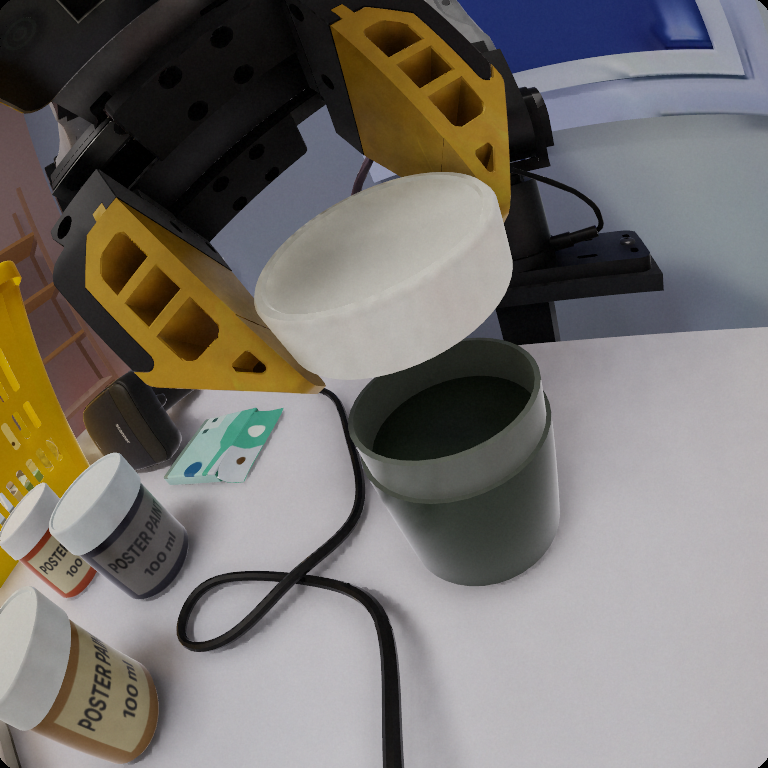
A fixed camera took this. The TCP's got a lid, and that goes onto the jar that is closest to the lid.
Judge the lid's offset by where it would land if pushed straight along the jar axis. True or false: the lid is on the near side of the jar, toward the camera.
False
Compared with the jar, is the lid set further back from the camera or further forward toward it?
Further back
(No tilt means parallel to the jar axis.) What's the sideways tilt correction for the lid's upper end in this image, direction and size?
Right, 4°
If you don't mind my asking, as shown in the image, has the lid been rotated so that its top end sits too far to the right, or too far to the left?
Its top end sits 4° too far to the left.
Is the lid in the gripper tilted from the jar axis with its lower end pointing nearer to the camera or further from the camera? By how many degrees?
16 degrees further
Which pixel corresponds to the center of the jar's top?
(440, 390)
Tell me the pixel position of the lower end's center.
(392, 284)
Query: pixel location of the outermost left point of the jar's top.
(347, 424)
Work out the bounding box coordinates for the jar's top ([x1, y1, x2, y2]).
[348, 337, 541, 466]
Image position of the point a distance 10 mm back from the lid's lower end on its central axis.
(373, 249)
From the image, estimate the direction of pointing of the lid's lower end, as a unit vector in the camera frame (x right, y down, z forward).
[0.39, 0.60, 0.70]
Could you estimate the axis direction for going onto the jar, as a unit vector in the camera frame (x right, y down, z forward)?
[0.36, 0.79, 0.49]
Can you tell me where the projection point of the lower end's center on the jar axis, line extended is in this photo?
(402, 289)
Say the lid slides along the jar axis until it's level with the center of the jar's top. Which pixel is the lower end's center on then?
(428, 379)
